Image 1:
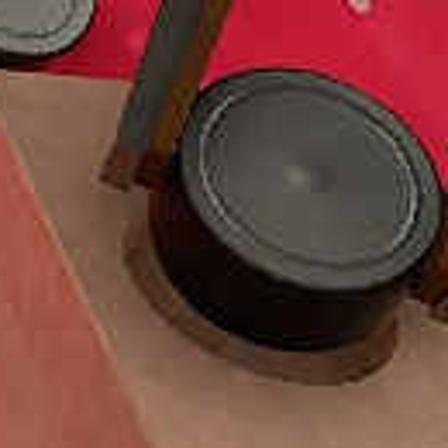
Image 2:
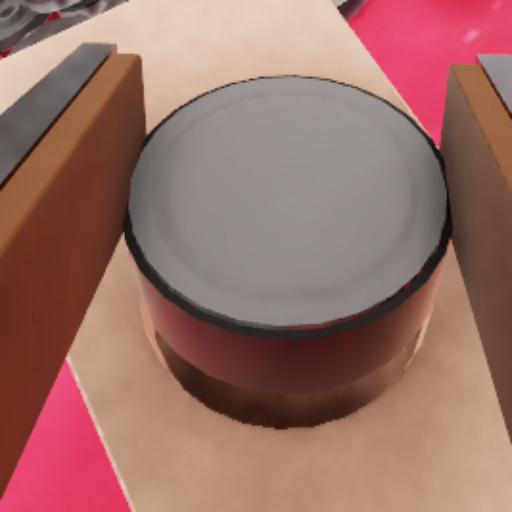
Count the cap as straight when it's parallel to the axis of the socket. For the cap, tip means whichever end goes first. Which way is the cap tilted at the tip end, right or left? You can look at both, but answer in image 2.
Left
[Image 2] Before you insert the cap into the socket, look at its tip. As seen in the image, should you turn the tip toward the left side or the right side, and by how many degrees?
The right side, 2 degrees
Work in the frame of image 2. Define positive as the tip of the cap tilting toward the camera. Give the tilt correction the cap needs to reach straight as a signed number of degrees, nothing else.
-16
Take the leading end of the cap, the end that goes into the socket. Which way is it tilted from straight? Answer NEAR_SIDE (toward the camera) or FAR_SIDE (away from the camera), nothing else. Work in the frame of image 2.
NEAR_SIDE
